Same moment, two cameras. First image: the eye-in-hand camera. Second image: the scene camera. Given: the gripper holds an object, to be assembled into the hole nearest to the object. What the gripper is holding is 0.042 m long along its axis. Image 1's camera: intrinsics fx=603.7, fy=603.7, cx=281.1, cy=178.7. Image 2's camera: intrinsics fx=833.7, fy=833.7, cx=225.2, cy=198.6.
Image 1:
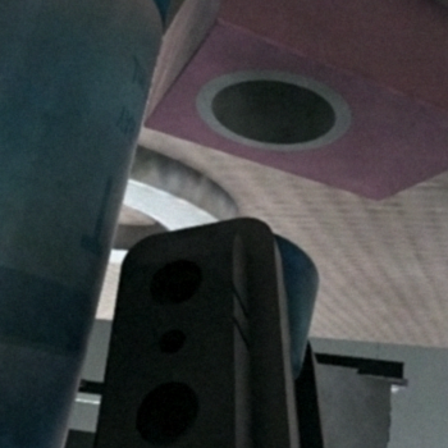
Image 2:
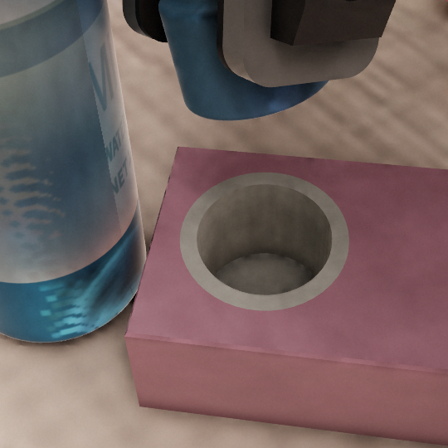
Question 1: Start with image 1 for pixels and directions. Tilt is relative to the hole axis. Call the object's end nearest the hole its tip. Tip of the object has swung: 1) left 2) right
2

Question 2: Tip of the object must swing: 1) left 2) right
1

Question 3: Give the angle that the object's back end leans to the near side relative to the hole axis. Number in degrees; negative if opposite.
+19

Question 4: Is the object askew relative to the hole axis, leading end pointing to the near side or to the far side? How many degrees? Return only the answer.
far side, 19°

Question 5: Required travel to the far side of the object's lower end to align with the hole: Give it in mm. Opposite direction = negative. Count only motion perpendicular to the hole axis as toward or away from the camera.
+4.1

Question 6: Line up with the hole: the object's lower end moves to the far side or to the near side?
far side

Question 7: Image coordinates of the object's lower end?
x=251, y=266

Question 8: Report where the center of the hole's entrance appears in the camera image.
x=273, y=115

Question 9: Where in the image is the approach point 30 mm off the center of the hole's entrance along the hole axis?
x=251, y=262

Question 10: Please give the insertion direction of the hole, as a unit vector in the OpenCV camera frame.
[0.12, -0.92, 0.38]

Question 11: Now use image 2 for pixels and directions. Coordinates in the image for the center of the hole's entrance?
x=264, y=236

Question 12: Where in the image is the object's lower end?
x=258, y=85

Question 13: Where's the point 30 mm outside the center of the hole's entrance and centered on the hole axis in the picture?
x=264, y=111

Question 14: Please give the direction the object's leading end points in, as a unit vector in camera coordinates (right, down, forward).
[0.23, 0.84, 0.49]

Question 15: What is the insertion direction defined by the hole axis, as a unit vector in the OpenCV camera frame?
[0.03, 0.68, 0.73]

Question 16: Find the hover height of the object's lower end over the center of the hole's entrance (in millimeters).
31.8 mm

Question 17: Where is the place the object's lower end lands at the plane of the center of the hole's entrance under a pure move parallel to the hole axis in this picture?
x=259, y=219

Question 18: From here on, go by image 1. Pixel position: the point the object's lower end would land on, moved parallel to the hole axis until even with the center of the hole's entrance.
x=275, y=105
